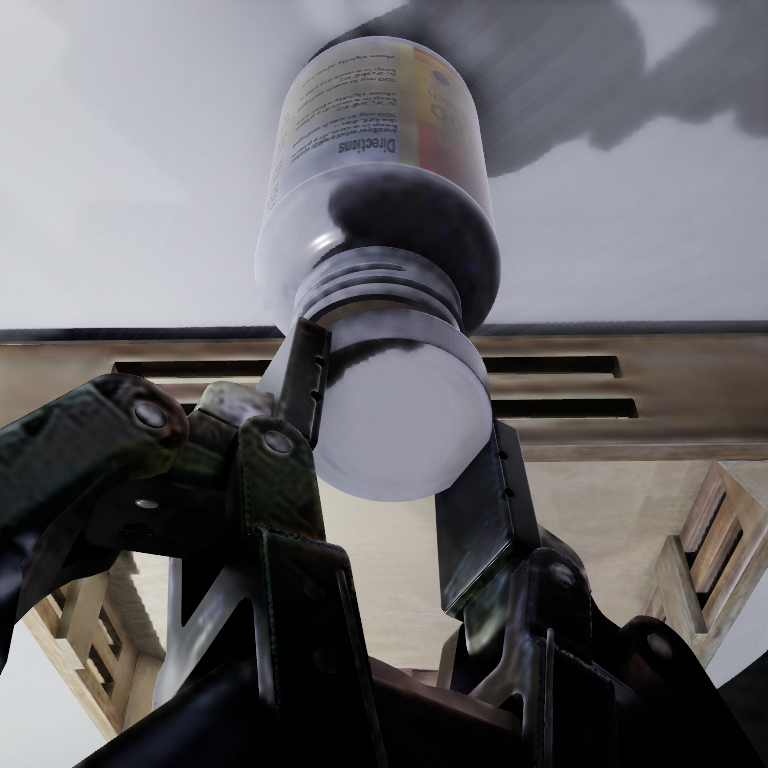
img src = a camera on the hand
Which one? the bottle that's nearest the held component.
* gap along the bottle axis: 6.1 mm
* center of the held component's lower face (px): (391, 394)
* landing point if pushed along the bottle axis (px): (391, 372)
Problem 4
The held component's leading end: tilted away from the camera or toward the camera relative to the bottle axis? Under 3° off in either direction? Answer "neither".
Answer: away
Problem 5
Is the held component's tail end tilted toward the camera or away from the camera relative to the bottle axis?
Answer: toward
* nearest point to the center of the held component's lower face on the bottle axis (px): (377, 379)
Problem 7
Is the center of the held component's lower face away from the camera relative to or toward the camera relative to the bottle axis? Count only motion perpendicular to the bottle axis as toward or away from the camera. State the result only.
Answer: away
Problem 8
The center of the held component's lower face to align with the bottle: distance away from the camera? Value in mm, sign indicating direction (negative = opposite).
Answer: -4.2
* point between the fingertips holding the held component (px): (385, 407)
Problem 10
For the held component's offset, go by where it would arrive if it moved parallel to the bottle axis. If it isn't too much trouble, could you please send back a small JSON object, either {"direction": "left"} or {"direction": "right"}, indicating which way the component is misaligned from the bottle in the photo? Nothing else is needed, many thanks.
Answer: {"direction": "right"}
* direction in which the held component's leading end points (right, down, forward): [0.01, -0.54, 0.84]
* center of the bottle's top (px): (377, 358)
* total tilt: 13.2°
